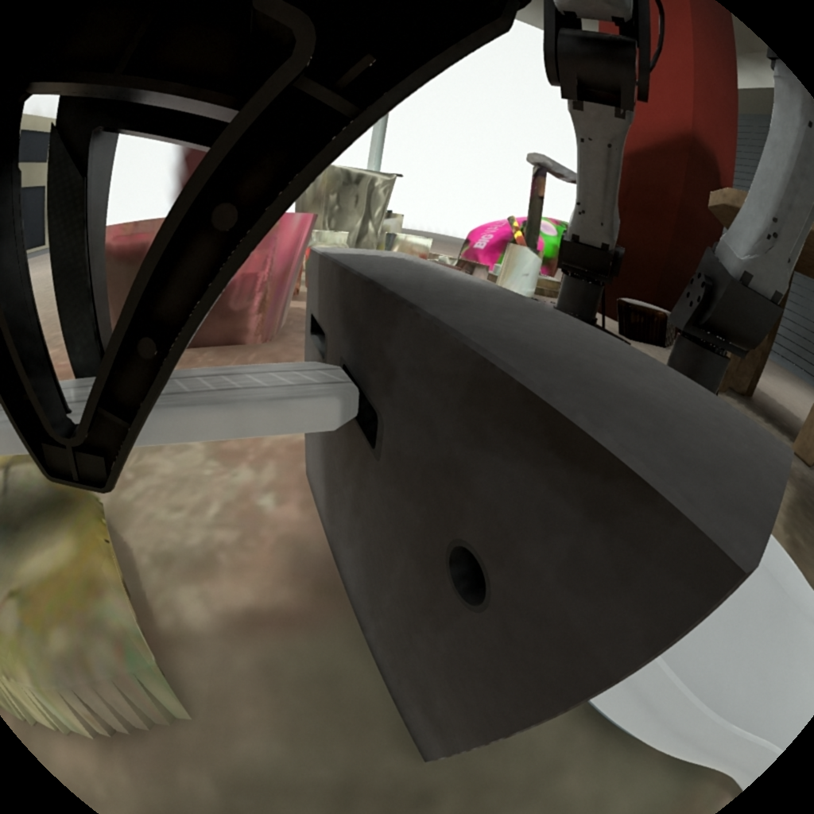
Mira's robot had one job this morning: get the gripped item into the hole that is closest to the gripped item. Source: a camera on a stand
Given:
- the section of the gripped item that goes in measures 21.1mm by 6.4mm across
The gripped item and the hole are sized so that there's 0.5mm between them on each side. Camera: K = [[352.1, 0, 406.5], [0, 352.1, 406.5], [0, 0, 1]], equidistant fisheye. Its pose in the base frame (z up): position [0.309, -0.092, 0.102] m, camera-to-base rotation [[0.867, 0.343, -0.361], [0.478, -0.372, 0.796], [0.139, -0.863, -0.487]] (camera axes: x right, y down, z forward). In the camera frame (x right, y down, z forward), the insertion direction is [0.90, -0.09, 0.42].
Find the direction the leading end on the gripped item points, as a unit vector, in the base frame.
[0.62, 0.79, -0.01]
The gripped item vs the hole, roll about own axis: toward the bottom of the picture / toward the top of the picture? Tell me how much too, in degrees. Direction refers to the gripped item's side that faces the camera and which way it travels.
up, 6°
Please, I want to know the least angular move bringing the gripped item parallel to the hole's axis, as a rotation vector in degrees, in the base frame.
[1, 0, 1]
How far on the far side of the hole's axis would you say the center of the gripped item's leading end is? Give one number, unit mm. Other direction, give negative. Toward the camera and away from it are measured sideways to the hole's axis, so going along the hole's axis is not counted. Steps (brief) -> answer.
Leading end at [350, 390], hole at [356, 402]
Gap along the axis ≈ 0.6 mm
Pushed straight in, it lands at [352, 390]
Its miss has a component of 3.0 px to the far side
Scale that way ≈ 1.49 px/mm
Offset = 3.0 / 1.49 = 2.0 mm
Answer: 2.0
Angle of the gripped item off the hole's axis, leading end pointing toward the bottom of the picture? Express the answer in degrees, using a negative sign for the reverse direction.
1
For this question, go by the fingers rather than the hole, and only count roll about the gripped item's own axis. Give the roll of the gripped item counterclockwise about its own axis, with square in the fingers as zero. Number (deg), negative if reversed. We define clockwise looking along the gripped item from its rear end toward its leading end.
5
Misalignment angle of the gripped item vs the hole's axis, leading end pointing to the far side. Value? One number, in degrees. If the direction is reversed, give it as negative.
-1
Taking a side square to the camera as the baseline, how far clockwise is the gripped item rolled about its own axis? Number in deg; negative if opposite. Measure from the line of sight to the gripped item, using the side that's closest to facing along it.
22
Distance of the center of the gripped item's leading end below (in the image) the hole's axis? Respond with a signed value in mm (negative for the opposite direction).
-2.3
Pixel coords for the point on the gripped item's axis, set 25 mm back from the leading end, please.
[218, 398]
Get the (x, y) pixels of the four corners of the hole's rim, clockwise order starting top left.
[342, 361], [378, 416], [374, 453], [340, 392]
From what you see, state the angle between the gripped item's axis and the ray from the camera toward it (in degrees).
75°
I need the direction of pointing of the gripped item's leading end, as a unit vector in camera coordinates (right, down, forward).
[0.91, -0.07, 0.41]
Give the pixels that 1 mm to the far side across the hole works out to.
1.5
